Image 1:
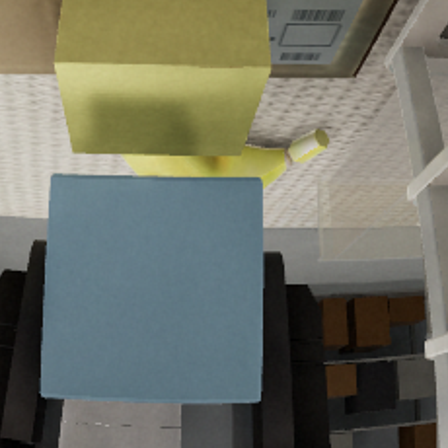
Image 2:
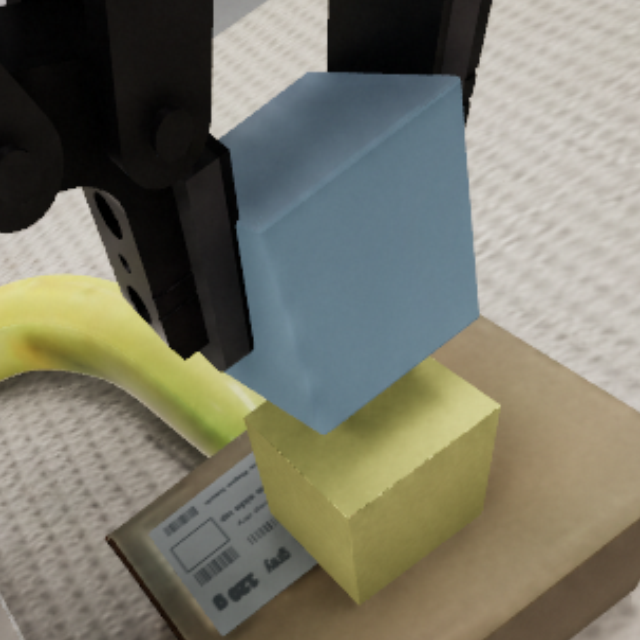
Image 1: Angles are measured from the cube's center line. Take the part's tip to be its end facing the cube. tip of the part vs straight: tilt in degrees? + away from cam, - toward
-12°

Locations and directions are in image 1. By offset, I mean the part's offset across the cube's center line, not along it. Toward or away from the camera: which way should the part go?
Toward the camera

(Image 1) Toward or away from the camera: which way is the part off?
Away from the camera
